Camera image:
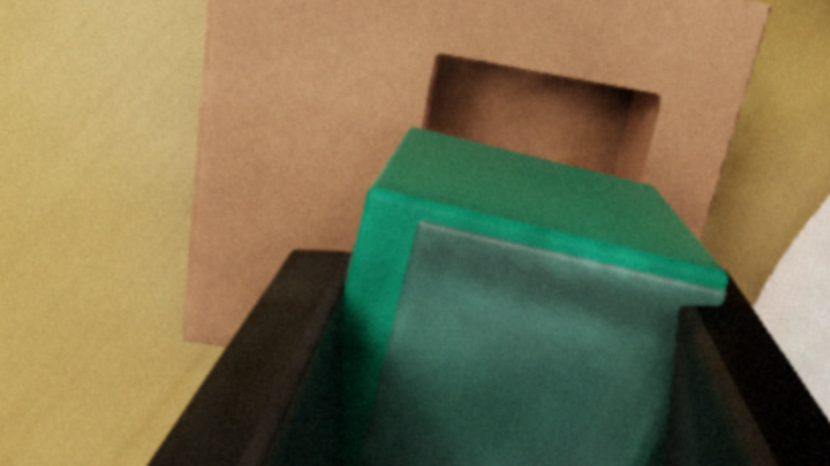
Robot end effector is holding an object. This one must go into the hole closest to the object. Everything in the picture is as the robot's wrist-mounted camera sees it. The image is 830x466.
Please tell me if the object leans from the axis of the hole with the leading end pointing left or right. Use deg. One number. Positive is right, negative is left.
0.4
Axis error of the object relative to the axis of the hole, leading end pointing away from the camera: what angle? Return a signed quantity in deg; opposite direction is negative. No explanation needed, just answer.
4.1
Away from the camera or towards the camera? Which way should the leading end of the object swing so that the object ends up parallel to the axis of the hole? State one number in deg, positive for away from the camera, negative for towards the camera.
-4.1
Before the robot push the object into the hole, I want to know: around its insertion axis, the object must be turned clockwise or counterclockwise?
Counterclockwise
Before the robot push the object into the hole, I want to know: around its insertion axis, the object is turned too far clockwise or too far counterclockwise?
Too far clockwise
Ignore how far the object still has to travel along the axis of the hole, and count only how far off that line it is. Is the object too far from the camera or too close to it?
Too far from the camera, by 5.0 mm.
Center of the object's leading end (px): [501, 275]
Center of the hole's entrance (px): [526, 185]
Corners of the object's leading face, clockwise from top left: [409, 124], [656, 184], [584, 413], [353, 361]
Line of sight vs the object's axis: 27.3°
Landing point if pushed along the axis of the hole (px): [498, 216]
